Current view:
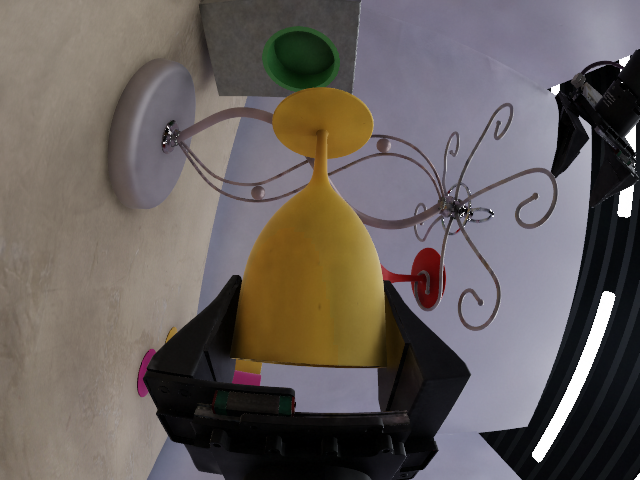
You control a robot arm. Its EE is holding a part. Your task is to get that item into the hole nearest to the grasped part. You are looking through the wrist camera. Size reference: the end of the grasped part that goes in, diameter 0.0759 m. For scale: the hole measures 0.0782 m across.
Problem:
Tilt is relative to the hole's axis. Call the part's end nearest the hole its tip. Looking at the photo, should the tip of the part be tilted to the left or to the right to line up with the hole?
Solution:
To the right.
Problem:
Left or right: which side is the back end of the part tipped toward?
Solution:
Right
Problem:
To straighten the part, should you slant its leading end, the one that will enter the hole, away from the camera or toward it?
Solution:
away
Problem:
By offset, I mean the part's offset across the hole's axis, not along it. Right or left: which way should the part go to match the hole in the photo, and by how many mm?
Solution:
Left, 36.5 mm
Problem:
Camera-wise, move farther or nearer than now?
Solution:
Farther
